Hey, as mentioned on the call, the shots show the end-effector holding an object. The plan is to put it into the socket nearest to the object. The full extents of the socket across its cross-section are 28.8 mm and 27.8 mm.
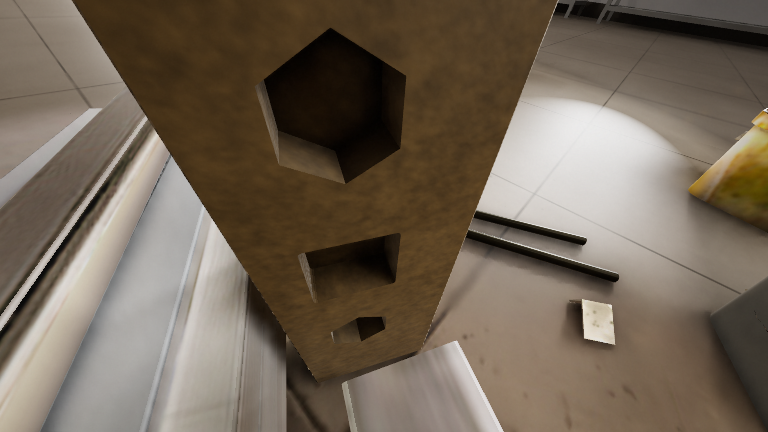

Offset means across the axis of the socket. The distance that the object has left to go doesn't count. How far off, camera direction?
4.4 mm too close to the camera.

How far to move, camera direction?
4.4 mm away from the camera.

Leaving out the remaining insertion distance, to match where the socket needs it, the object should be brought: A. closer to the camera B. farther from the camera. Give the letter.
B

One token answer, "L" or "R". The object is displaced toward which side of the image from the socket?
R

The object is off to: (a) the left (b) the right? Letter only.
b

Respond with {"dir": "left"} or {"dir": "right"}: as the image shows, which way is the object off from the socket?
{"dir": "right"}

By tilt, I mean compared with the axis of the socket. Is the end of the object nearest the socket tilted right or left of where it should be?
left

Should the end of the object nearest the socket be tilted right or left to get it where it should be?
right

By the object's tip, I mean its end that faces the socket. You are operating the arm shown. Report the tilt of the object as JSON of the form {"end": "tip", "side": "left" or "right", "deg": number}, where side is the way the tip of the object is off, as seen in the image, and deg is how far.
{"end": "tip", "side": "left", "deg": 2}
